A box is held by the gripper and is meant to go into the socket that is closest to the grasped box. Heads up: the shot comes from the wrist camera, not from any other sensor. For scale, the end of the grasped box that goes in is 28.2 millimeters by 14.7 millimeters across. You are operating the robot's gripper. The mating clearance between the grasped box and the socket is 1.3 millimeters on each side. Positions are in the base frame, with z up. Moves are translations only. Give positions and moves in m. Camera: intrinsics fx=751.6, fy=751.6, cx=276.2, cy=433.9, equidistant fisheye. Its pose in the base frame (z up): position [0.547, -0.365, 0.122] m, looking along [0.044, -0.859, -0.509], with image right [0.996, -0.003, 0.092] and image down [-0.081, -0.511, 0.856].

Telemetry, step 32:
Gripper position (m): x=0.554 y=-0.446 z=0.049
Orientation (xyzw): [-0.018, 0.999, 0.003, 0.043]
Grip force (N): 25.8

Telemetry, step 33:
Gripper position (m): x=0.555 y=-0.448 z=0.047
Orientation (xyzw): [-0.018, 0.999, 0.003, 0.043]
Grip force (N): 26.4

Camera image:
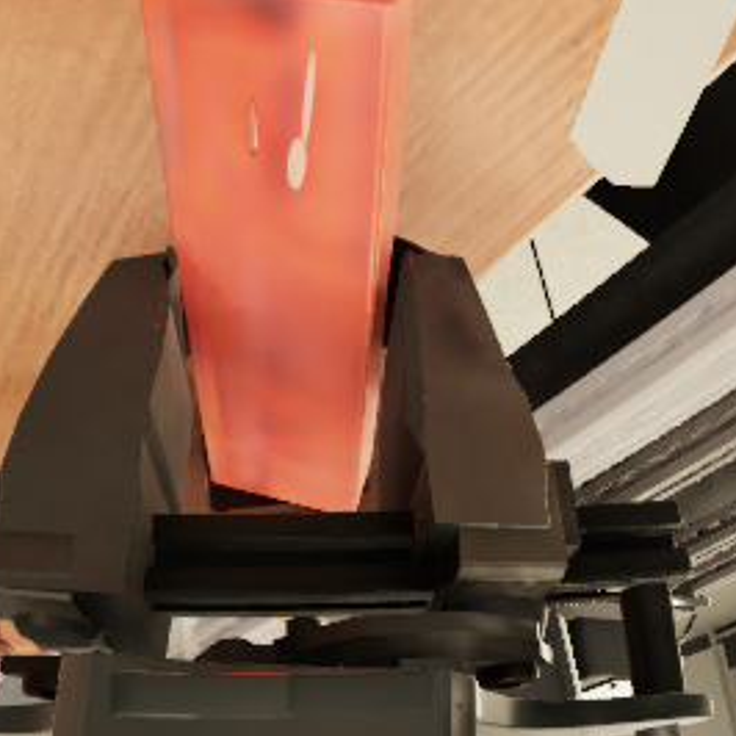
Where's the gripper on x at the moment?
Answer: 0.555 m

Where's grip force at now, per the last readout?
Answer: 26.4 N

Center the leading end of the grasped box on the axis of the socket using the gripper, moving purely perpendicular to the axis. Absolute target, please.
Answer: x=0.554 y=-0.448 z=0.044

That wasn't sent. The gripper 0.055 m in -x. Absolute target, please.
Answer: x=0.500 y=-0.448 z=0.047
